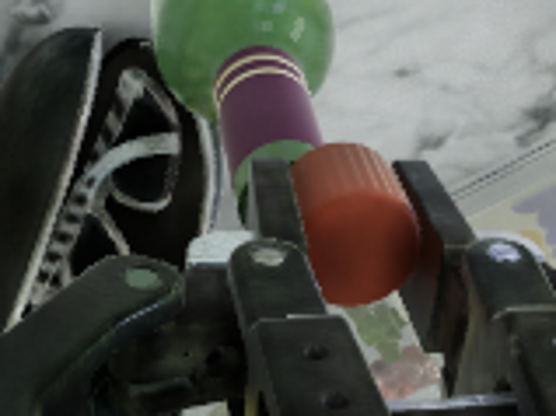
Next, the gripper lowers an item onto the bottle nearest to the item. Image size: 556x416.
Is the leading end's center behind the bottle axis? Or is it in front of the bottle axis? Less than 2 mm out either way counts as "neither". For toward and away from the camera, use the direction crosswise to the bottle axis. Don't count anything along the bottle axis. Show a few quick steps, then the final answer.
Leading end at [337, 197], bottle at [288, 204]
Gap along the axis ≈ 3.2 mm
Pushed straight on, it lands at [334, 188]
Its miss has a component of 2.1 px toward the viewer
Scale that way ≈ 3.98 px/mm
Offset = 2.1 / 3.98 = 0.5 mm
Answer: neither
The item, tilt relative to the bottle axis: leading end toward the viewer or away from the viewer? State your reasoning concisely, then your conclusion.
If it were straight, the item would be seen about 38° from end-on
It's seen about 28° from end-on
Its back end leans 38 - 28 = 10° toward the viewer, so its leading end points away from the viewer
Answer: Away
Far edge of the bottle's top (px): [300, 242]
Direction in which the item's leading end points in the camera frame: [0.01, -0.33, 0.94]
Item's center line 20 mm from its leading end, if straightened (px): [359, 264]
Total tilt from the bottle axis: 10 degrees
